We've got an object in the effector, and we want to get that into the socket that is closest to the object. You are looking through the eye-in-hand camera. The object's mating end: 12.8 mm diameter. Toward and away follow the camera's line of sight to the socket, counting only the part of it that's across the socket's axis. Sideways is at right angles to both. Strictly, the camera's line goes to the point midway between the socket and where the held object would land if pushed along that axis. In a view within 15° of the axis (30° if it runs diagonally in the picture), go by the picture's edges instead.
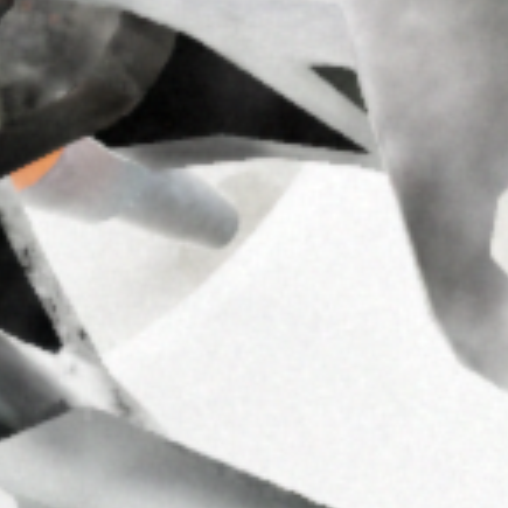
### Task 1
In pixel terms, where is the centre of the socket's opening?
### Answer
[237, 236]
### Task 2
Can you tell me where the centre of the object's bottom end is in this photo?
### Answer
[230, 230]
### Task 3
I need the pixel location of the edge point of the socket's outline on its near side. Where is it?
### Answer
[284, 266]
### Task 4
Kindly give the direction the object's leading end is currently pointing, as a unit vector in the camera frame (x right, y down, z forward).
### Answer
[0.46, 0.32, 0.83]
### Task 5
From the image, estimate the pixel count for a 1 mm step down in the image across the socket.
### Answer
9.9
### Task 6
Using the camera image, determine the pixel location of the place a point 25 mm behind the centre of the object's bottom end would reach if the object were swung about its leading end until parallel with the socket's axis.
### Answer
[80, 137]
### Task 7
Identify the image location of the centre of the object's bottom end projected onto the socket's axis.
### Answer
[231, 232]
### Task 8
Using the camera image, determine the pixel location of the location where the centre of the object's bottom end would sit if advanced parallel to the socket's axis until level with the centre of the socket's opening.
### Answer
[236, 234]
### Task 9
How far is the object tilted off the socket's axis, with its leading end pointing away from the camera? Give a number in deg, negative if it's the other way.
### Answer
5
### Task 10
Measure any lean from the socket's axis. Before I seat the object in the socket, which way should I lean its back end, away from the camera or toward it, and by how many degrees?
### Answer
Away from the camera, by 5 degrees.
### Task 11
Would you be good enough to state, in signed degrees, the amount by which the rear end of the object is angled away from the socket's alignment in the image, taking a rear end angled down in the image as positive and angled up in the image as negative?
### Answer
+3°
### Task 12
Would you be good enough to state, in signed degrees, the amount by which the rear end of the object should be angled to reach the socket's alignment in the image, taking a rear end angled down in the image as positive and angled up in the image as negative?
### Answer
-3°
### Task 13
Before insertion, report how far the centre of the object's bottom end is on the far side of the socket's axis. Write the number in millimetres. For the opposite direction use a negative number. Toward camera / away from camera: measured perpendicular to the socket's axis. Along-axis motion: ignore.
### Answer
0.3
